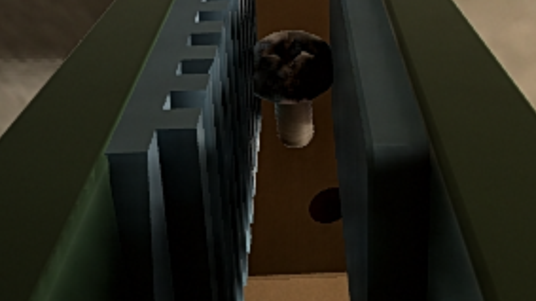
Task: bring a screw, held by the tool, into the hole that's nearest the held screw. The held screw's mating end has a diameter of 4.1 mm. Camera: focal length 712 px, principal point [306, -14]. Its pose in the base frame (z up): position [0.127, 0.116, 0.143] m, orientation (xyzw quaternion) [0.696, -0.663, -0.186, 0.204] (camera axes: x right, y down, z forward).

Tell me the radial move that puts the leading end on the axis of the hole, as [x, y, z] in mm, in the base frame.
[-0.1, 0.3, -2.4]
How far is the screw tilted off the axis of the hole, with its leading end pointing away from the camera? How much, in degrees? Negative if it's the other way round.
9
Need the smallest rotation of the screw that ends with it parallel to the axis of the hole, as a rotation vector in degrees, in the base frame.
[-2, 5, 15]
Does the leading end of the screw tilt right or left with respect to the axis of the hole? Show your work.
Leading end at [295, 135]
10 mm back along its center line: [290, 73]
If it were straight, that would be at [267, 71]
The difference has a component of 20.2 px right
At about 9.23 px/mm, that's 20.2 / 9.23 = 2.2 mm
Its back end leans asin(2.2 / 10) = 13° that way, so its leading end points left
=> left
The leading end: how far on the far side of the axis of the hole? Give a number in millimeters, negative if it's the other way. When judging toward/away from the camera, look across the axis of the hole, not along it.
-2.4
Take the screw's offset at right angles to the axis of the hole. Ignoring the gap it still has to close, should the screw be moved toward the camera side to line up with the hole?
No
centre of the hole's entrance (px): [329, 205]
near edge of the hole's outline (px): [336, 220]
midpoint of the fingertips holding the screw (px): [289, 19]
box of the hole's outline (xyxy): [309, 187, 350, 223]
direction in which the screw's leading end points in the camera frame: [0.05, 0.80, 0.60]
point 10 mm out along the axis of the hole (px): [306, 152]
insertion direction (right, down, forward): [0.30, 0.81, 0.51]
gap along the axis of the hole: 15.3 mm
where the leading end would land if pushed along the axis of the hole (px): [332, 219]
